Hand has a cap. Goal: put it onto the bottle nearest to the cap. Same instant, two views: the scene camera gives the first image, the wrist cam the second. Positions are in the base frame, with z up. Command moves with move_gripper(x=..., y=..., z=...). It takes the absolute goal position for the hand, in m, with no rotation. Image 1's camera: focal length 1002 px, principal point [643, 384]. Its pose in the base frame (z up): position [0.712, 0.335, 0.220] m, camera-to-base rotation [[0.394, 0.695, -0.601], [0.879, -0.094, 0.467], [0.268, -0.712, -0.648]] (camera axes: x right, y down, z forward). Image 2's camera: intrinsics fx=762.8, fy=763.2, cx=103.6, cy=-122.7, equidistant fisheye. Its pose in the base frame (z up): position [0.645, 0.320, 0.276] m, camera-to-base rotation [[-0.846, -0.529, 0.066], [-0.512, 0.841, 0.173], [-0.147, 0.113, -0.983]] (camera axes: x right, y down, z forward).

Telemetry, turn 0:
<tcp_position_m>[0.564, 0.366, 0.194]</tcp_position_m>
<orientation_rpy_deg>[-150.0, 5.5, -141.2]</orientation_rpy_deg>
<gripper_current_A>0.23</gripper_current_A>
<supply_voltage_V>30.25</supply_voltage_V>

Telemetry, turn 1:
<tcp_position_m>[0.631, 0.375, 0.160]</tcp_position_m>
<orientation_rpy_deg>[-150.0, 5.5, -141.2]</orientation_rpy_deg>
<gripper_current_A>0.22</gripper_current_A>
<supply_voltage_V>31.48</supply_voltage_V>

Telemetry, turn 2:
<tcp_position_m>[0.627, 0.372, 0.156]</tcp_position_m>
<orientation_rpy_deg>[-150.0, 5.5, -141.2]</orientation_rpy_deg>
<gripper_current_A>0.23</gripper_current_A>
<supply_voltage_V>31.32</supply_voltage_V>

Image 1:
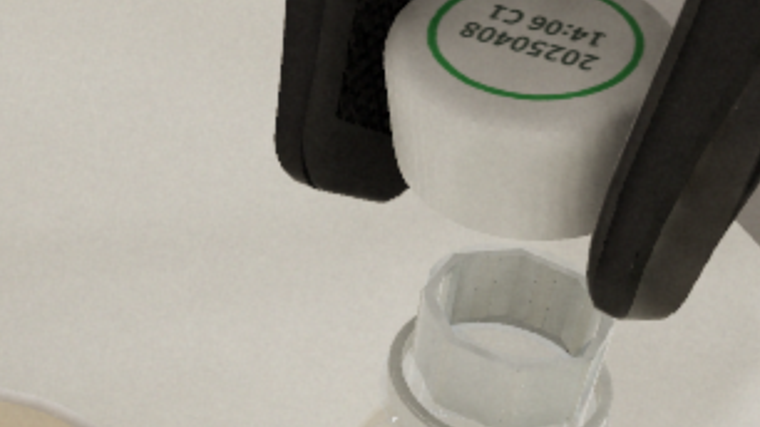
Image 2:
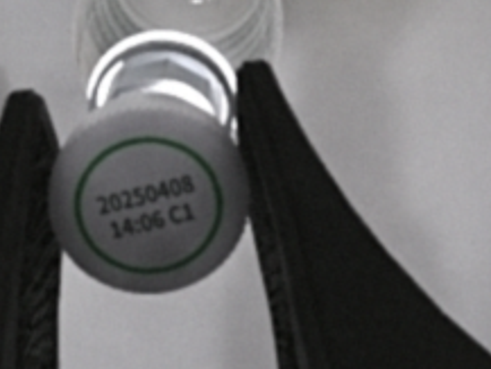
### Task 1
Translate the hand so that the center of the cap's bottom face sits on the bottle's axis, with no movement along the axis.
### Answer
move_gripper(x=0.626, y=0.375, z=0.156)
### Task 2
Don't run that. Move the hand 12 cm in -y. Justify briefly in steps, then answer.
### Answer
Now at [0.627, 0.372, 0.156]
Move by [0.000, -0.120, 0.000]
x: 0.627 + 0.000 = 0.627
y: 0.372 - 0.120 = 0.252
z: 0.156 + 0.000 = 0.156
=> move_gripper(x=0.627, y=0.252, z=0.156)
